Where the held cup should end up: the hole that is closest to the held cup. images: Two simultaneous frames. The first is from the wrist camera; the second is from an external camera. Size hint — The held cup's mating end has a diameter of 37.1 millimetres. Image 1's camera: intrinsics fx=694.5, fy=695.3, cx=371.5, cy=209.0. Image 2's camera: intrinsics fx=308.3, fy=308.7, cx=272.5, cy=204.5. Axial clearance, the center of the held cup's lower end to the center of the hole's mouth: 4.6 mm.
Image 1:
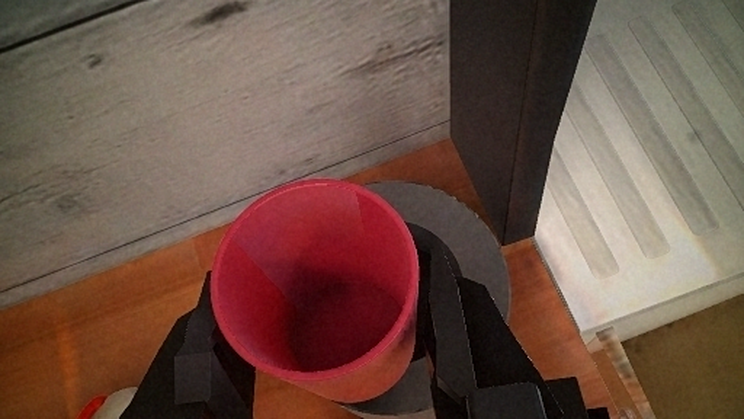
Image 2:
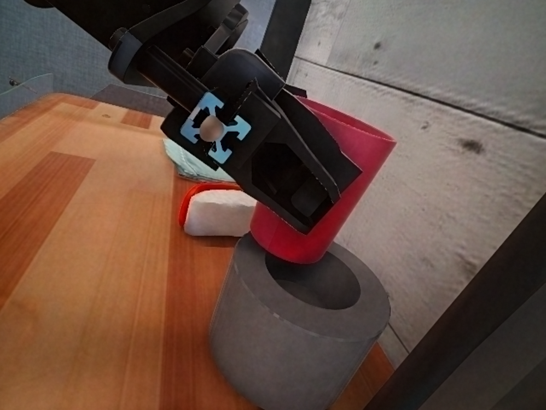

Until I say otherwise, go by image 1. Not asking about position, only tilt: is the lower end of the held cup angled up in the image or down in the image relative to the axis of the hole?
down

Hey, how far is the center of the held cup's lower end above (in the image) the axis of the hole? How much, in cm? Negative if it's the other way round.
-1.38
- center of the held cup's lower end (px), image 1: [351, 337]
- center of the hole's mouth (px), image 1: [389, 290]
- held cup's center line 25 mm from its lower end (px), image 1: [337, 313]
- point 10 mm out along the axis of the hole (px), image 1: [386, 281]
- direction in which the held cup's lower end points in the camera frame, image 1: [0.11, 0.40, 0.91]
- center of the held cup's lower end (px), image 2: [286, 238]
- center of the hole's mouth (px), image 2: [312, 270]
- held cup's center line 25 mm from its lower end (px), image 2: [309, 188]
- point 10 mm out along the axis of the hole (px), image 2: [322, 251]
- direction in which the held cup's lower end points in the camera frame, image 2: [-0.36, 0.84, 0.40]
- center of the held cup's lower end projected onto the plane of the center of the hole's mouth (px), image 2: [282, 247]
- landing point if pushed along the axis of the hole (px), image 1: [354, 340]
